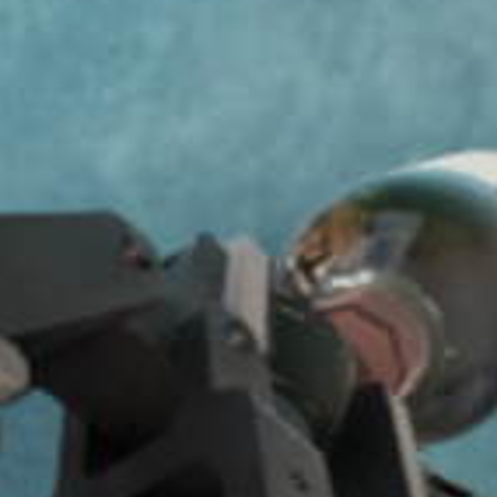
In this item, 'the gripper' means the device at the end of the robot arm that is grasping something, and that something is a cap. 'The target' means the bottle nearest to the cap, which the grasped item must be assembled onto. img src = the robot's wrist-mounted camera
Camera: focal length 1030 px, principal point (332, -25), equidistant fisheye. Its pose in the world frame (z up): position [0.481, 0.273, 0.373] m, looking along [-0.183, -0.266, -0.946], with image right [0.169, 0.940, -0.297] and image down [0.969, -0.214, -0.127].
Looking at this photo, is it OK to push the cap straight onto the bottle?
Not yet. Tilt the cap's back end 27° up in the image, pivoting on its leading end. Move the cap 7.8 mm right and 5.1 mm down in the image. Then push it straight on.

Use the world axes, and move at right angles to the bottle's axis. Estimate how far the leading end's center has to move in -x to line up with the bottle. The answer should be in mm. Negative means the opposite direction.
-6.4

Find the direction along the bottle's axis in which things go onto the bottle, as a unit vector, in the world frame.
[0.00, 0.00, -1.00]

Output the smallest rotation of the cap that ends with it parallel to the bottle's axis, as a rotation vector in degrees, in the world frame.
[-3, -27, 0]

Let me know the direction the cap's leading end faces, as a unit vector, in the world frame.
[-0.46, 0.05, -0.89]

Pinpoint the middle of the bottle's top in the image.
(342, 365)

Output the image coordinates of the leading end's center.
(271, 355)

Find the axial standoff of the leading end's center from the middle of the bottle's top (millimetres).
16.8 mm

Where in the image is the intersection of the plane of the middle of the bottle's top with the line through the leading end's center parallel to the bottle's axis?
(303, 336)
